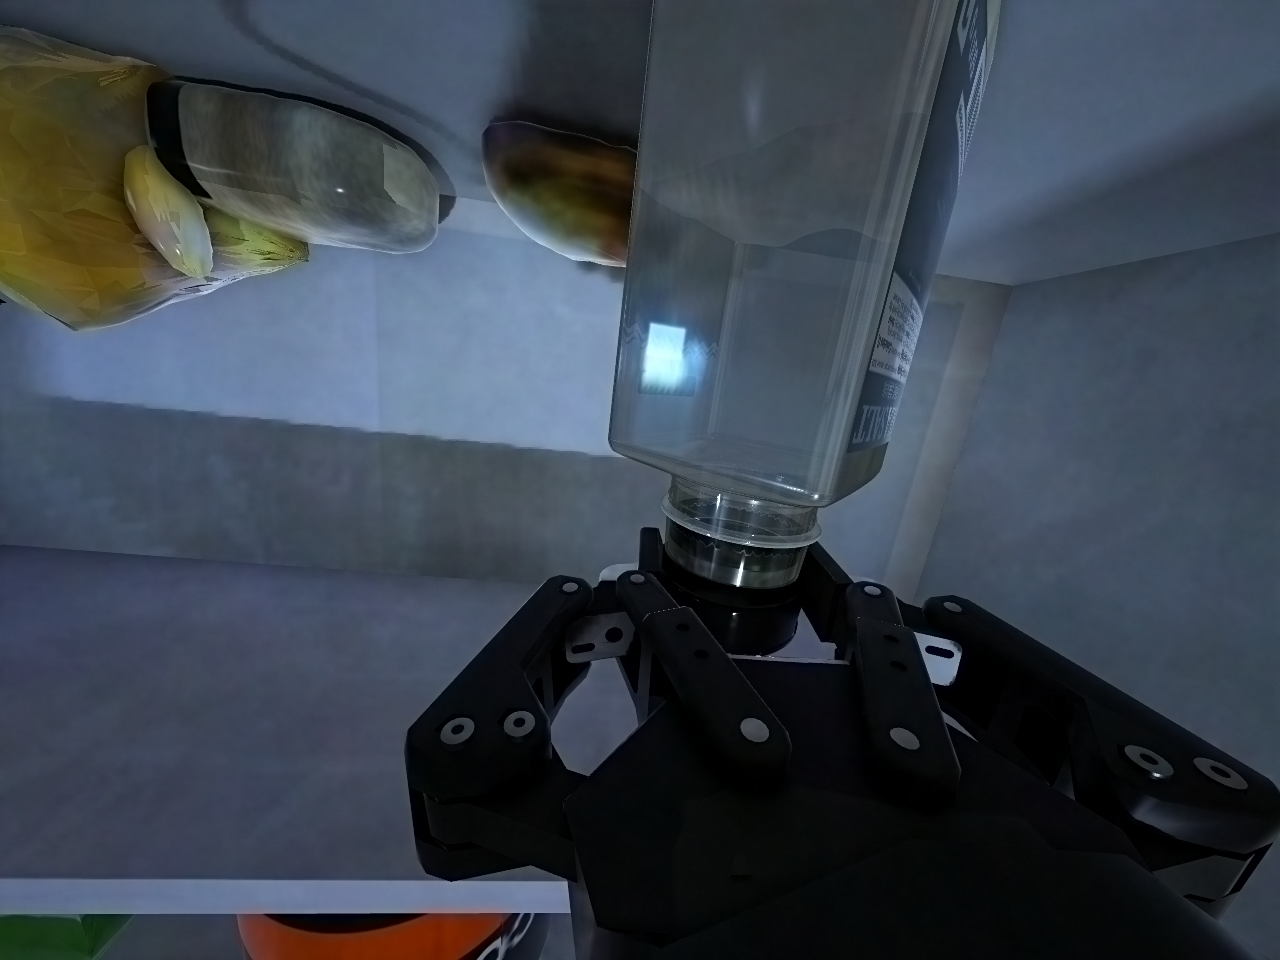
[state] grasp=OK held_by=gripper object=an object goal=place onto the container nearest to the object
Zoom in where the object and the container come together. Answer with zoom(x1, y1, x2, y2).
zoom(640, 450, 910, 720)
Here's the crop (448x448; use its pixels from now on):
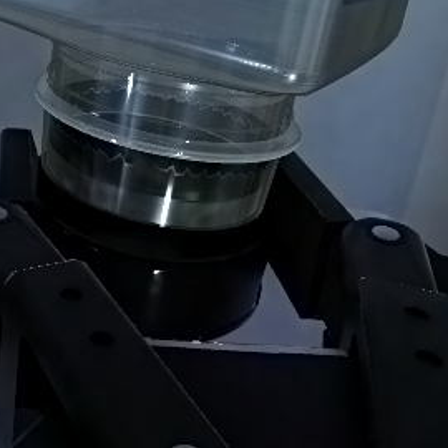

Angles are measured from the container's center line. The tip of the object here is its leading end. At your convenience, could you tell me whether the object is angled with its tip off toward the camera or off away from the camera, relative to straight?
Toward

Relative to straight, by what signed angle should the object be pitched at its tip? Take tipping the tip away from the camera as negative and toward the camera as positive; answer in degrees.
-4.3°

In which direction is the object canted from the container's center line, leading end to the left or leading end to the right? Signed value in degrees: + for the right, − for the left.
-1.2

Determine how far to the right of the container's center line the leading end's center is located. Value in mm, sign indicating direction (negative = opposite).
+0.2
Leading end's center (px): [147, 189]
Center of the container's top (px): [149, 174]
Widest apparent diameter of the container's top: 229 px
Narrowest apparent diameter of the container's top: 86 px
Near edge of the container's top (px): [140, 223]
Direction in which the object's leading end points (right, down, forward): [0.08, -0.95, -0.31]
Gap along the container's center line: 3.6 mm
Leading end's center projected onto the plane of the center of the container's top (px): [150, 174]
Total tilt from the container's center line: 4.5°
